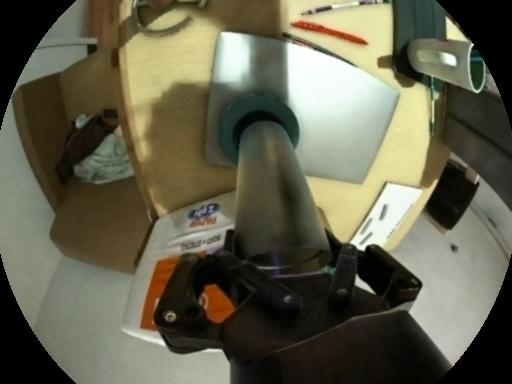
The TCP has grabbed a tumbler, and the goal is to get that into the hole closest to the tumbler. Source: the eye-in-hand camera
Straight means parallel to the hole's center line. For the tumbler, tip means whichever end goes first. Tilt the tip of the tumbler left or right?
Left

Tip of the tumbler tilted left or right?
Right

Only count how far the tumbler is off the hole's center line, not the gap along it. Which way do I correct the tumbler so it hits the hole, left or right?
left

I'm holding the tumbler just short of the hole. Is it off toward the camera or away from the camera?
It's off away from the camera.

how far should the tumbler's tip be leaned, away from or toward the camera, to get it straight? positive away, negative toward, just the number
+9°

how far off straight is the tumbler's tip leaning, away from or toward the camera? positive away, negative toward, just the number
-9°

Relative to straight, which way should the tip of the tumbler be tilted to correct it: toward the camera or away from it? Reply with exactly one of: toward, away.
away
